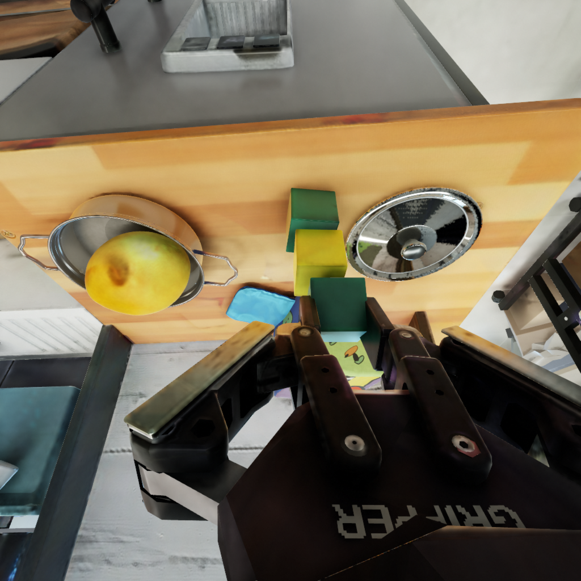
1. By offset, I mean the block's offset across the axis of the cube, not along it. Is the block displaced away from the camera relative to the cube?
No
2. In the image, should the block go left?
Yes
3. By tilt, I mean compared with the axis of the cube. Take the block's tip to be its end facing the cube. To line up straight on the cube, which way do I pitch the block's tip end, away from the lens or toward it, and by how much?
Away from the lens, 15.1°
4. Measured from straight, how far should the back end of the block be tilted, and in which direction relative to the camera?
15.1°, toward the camera
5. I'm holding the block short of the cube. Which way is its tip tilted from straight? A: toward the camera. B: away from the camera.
A
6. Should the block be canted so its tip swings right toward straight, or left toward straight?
Left
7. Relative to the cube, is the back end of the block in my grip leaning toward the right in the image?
No
